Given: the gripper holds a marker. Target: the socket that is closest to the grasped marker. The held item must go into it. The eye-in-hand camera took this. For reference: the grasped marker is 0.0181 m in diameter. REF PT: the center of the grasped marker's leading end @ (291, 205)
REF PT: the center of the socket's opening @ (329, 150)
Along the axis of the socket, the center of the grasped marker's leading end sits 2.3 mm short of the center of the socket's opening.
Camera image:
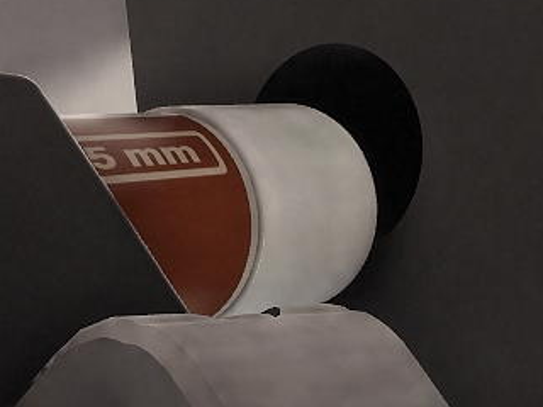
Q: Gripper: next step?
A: Tilt the marker's back end 4° up in the image, pivoting on its leading end. Shift the marker 5.0 mm up in the image and 2.4 mm closer to the camera. Then slide it straight in.

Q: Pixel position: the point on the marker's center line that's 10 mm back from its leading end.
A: (223, 213)

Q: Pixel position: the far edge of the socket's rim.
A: (244, 148)

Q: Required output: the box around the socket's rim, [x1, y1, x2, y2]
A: [244, 43, 422, 257]

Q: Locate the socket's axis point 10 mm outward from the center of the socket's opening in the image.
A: (262, 146)

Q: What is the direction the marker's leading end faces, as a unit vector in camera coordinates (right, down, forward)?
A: [0.56, -0.02, 0.82]

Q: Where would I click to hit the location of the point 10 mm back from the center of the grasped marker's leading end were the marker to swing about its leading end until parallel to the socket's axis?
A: (221, 205)

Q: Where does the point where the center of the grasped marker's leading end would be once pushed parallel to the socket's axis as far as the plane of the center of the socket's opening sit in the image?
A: (306, 205)

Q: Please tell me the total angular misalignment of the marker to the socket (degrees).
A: 4
